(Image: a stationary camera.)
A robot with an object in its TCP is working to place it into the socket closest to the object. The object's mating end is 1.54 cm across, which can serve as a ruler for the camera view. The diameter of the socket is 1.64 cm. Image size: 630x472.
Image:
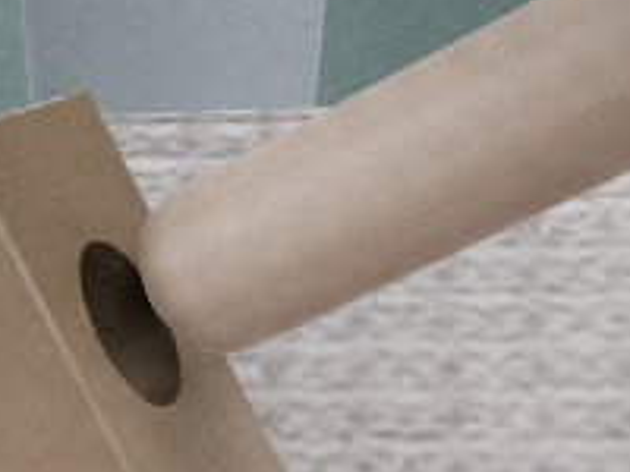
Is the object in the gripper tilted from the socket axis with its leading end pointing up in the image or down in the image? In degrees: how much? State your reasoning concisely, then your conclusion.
Leading end at (164, 293)
30 mm back along its center line: (475, 138)
If it were straight, that would be at (477, 141)
The difference has a component of 3.6 px up in the image
At about 12.44 px/mm, that's 3.6 / 12.44 = 0.3 mm
Its back end leans asin(0.3 / 30) = 1° that way, so its leading end points down in the image
Answer: down, 1 deg
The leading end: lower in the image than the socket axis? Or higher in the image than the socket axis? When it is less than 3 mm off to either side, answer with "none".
none
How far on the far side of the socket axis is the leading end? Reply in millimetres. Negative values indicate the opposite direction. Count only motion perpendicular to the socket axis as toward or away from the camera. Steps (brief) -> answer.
Leading end at (164, 293), socket at (131, 322)
Gap along the axis ≈ 4.8 mm
Pushed straight in, it lands at (119, 315)
Its miss has a component of 8.1 px toward the camera
Scale that way ≈ 4.33 px/mm
Offset = 8.1 / 4.33 = 1.9 mm
Answer: -1.9
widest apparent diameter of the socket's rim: 182 px
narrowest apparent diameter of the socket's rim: 71 px
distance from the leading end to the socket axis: 2.2 mm
